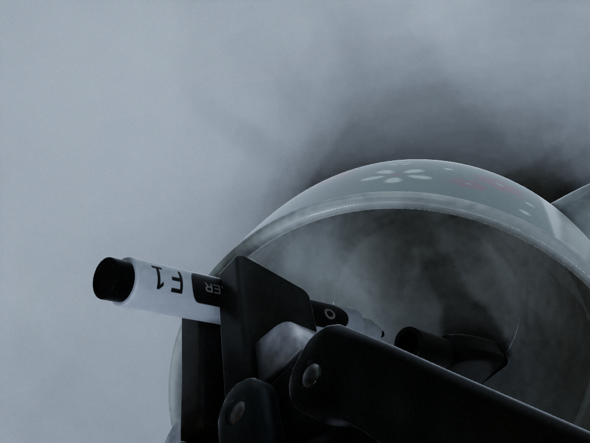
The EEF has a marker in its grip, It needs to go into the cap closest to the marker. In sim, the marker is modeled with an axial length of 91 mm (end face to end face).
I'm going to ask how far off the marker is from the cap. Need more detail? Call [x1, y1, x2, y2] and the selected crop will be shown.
[270, 250, 440, 420]
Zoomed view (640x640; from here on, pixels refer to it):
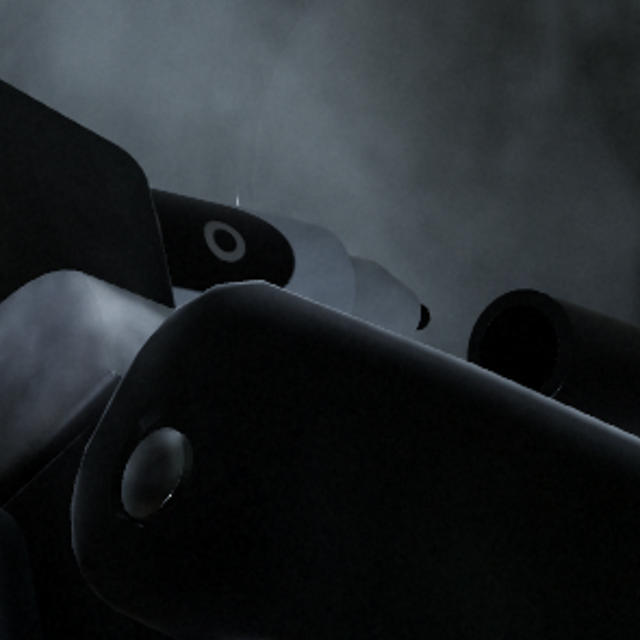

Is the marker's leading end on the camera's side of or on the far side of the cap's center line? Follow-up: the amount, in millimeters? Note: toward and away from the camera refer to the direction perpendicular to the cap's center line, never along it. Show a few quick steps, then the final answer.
Leading end at (430, 319), cap at (518, 351)
Gap along the axis ≈ 15.1 mm
Pushed straight in, it lands at (543, 356)
Its miss has a component of 25.6 px towards the camera
Scale that way ≈ 10.59 px/mm
Offset = 25.6 / 10.59 = 2.4 mm
=> camera's side, 2.4 mm

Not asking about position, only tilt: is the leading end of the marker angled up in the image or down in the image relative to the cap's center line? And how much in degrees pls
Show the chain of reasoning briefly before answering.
Leading end at (430, 319)
20 mm back along its center line: (262, 285)
If it were straight, that would be at (263, 264)
The difference has a component of 19.9 px down in the image
At about 14.48 px/mm, that's 19.9 / 14.48 = 1.4 mm
Its rear end leans asin(1.4 / 20) = 4° that way, so its leading end points up in the image
=> up, 4°

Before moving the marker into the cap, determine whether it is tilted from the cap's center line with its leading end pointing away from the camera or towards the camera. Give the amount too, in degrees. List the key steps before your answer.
If it were straight, the marker would be seen about 37° from end-on
It's seen about 36° from end-on
Its rear end leans 37 - 36 = 1° towards the camera, so its leading end points away from the camera
=> away, 1°

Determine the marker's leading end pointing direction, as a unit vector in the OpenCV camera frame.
[0.68, 0.23, 0.70]

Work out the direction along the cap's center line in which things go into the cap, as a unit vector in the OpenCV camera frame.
[0.67, 0.30, 0.68]

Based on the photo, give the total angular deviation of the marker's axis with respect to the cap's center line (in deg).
4°
